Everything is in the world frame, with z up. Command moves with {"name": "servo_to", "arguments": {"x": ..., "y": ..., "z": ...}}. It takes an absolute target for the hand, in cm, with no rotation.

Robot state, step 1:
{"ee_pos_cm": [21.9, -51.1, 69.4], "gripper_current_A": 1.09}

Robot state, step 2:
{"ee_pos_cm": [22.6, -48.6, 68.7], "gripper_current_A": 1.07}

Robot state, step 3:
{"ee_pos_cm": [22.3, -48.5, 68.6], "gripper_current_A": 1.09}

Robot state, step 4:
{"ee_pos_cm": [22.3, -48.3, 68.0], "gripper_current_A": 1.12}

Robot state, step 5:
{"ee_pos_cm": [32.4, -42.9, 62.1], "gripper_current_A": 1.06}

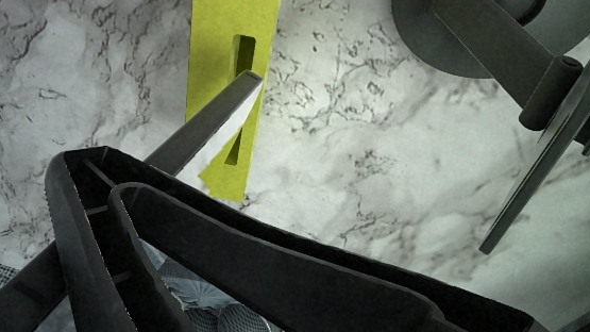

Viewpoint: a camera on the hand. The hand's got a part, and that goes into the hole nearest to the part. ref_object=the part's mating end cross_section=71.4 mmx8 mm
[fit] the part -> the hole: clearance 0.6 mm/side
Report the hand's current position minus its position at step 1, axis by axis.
[10.5, 8.2, -7.3]

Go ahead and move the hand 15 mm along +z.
{"name": "servo_to", "arguments": {"x": 32.4, "y": -42.9, "z": 63.6}}

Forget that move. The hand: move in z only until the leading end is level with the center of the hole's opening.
{"name": "servo_to", "arguments": {"x": 32.4, "y": -42.9, "z": 59.7}}
